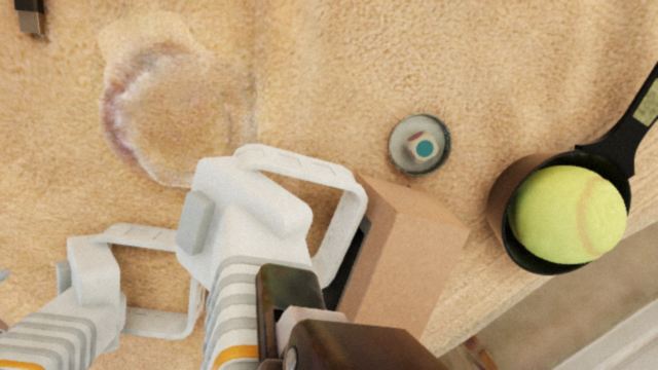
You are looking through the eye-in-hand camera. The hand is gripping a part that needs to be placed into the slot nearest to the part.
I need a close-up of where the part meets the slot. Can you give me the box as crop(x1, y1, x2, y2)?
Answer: crop(140, 0, 480, 340)
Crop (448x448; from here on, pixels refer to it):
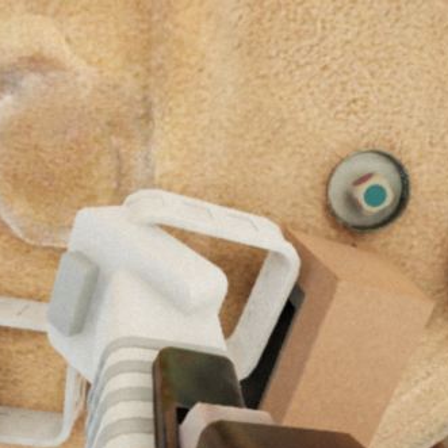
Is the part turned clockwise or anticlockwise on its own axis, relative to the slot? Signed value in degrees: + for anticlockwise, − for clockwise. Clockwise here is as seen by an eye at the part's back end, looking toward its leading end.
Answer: -7
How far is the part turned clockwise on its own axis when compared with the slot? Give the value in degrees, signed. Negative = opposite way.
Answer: 7
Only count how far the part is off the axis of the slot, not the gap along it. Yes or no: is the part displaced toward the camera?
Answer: Yes
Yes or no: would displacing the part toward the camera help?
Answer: No
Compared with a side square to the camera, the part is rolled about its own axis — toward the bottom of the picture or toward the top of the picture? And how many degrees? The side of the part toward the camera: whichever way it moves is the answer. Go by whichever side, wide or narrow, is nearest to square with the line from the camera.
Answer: down, 30 degrees
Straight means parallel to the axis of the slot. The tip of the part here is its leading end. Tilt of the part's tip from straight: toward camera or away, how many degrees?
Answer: Away, 4°
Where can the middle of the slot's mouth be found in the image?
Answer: [258, 367]
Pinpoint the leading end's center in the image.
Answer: [267, 306]
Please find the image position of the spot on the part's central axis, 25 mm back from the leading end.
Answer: [218, 297]
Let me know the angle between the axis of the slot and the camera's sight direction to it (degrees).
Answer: 68 degrees
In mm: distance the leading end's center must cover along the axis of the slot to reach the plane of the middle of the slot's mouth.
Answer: 4.2 mm
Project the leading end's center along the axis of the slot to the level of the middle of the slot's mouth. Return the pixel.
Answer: [275, 308]
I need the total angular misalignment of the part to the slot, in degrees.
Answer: 5 degrees
